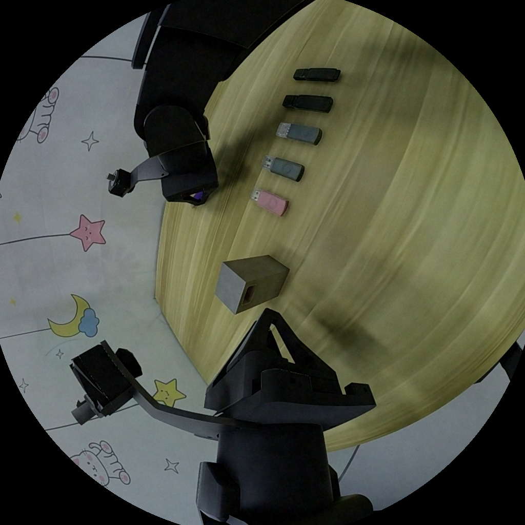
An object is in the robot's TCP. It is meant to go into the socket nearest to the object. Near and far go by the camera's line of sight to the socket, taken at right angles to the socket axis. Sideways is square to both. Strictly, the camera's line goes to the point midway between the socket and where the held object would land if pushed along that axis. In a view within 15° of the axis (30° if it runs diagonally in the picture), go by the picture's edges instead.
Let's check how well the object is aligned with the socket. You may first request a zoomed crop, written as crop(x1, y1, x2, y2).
crop(210, 240, 310, 340)
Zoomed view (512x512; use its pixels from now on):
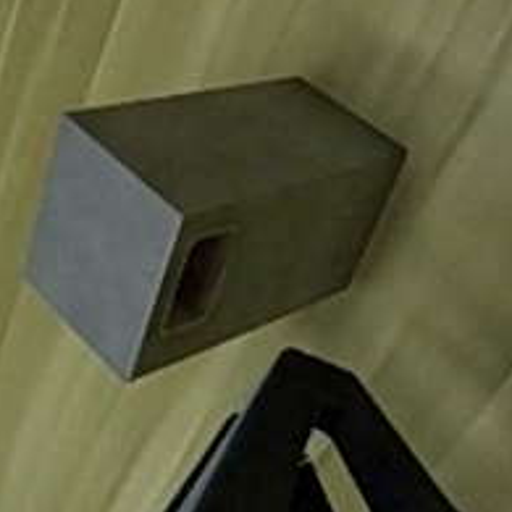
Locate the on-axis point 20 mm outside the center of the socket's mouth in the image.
[280, 352]
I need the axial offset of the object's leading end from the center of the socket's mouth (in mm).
16.0 mm
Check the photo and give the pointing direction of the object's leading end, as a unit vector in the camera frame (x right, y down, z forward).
[-0.67, -0.62, 0.41]
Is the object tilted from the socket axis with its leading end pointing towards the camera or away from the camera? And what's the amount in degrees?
Towards, 8°
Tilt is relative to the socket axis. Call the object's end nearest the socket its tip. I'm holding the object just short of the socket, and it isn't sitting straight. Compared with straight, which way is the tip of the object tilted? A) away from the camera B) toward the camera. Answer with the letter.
B
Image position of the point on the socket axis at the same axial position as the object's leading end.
[263, 337]
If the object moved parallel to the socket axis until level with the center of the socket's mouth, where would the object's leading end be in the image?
[207, 321]
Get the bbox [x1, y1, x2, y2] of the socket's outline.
[160, 227, 239, 334]
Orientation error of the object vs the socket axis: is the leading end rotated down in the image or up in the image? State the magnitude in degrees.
Up, 5°
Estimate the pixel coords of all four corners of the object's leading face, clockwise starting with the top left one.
[279, 349], [303, 337], [256, 398], [232, 410]
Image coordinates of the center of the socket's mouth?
[199, 281]
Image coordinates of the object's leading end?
[267, 374]
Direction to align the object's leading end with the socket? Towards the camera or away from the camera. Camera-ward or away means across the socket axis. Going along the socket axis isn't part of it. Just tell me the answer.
Towards
